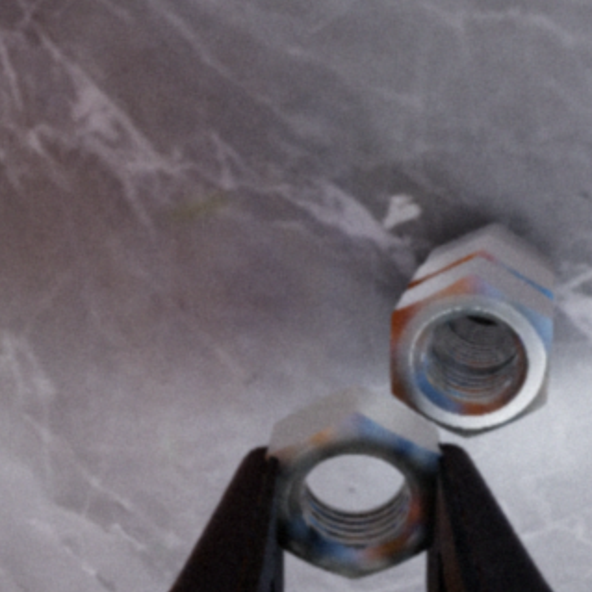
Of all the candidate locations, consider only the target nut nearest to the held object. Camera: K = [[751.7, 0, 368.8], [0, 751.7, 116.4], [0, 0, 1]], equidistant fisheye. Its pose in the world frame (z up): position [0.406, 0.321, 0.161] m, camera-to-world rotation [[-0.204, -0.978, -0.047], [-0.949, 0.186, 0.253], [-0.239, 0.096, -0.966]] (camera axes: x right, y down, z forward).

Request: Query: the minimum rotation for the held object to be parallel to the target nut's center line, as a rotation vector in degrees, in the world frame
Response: [-16, -1, 0]
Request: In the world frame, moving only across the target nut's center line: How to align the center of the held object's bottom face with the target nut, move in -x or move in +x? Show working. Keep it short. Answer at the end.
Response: Move right ≈ 9.6 mm, along [-0.51, -0.86, 0.00]
Move away from the camera ≈ -17.6 mm, along [-0.86, 0.51, 0.00]
x: 9.6 × -0.51 + -17.6 × -0.86 = 10.2 mm
Final answer: +x
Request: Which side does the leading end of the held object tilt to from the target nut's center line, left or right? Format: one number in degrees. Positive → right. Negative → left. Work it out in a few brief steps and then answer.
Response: Leading end at (354, 464)
10 mm back along its center line: (355, 498)
If it were straight, that would be at (335, 501)
The difference has a component of 17.2 px right
At about 7.55 px/mm, that's 17.2 / 7.55 = 2.3 mm
Its tail end leans asin(2.3 / 10) = 13° that way, so its leading end points left
Final answer: -13
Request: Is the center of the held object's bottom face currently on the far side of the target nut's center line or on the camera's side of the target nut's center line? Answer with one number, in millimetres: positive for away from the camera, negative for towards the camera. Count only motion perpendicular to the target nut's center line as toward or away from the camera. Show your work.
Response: Leading end at (354, 464), target nut at (467, 364)
Gap along the axis ≈ 8.8 mm
Pushed straight on, it lands at (368, 435)
Its miss has a component of 101.7 px away from the camera
Scale that way ≈ 5.78 px/mm
Offset = 101.7 / 5.78 = 17.6 mm
Final answer: 17.6
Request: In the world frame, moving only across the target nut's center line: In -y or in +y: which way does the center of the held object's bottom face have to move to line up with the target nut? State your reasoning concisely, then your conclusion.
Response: Move right ≈ 9.6 mm, along [-0.51, -0.86, 0.00]
Move away from the camera ≈ -17.6 mm, along [-0.86, 0.51, 0.00]
y: 9.6 × -0.86 + -17.6 × 0.51 = -17.2 mm
Final answer: -y
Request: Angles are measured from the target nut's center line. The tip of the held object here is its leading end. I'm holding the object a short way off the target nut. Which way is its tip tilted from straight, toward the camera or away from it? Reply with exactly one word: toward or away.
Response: away
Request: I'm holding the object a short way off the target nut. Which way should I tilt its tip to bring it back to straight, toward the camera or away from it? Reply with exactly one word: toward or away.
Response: toward
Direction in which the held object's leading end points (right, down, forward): [-0.03, -0.02, 1.00]
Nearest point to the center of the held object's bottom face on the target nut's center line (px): (459, 391)
